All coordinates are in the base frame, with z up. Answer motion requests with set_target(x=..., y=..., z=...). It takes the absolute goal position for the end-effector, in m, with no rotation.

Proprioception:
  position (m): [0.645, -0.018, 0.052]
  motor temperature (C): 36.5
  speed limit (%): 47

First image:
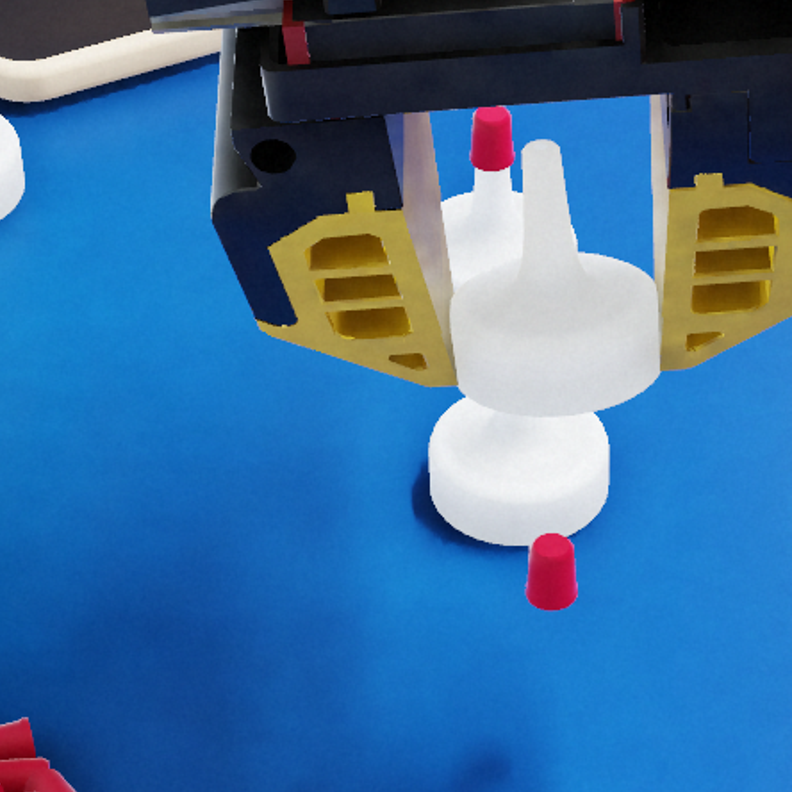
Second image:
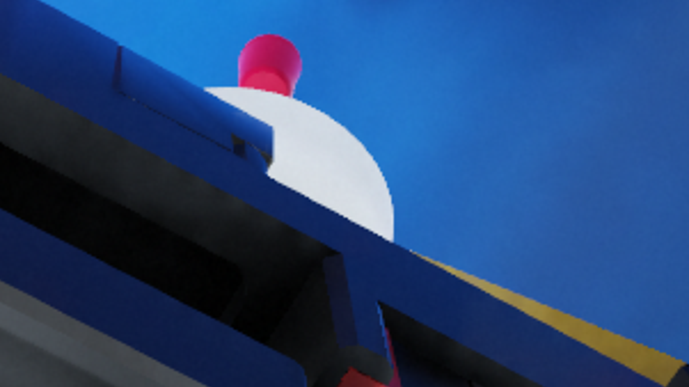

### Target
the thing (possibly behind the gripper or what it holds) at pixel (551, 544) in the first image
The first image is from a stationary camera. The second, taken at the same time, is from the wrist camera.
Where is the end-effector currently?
[0.645, -0.018, 0.052]
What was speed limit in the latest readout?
47%
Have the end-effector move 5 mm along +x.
set_target(x=0.650, y=-0.018, z=0.052)
